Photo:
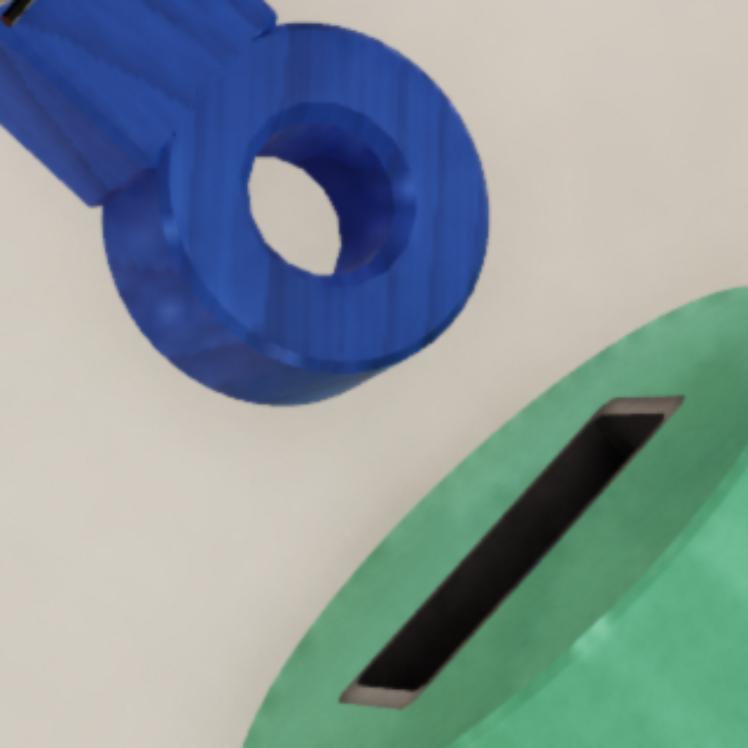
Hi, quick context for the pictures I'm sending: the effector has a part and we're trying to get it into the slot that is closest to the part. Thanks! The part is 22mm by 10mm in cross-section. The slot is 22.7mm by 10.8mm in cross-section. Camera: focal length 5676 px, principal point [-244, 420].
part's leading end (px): [424, 336]
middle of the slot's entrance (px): [510, 550]
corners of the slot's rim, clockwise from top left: [597, 414], [669, 413], [418, 692], [353, 685]
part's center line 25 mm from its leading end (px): [128, 59]
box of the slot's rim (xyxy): [353, 413, 669, 692]
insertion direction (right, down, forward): [0.69, 0.70, 0.17]
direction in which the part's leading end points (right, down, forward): [0.73, 0.67, 0.09]
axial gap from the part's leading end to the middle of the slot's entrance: 9.9 mm
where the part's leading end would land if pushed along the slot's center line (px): [533, 448]
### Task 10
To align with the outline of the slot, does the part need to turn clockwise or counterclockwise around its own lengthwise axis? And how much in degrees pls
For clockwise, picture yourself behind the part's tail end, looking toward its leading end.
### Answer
clockwise, 12°
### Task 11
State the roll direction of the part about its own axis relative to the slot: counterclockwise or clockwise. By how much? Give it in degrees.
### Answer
counterclockwise, 12°
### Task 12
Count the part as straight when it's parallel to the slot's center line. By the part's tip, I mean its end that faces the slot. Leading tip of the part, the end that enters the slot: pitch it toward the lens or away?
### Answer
Away
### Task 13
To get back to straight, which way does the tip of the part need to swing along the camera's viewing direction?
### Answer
Away from the camera
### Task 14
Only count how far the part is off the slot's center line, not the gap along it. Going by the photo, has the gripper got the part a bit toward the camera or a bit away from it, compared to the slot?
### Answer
A bit away from the camera, 12.7 mm.
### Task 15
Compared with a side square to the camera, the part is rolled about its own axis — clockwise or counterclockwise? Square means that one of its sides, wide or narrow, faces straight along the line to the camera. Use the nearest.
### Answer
counterclockwise
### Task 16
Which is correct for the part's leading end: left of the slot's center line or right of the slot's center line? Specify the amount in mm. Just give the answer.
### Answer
right, 5.3 mm
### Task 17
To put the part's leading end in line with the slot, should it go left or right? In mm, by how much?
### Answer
left, 5.3 mm
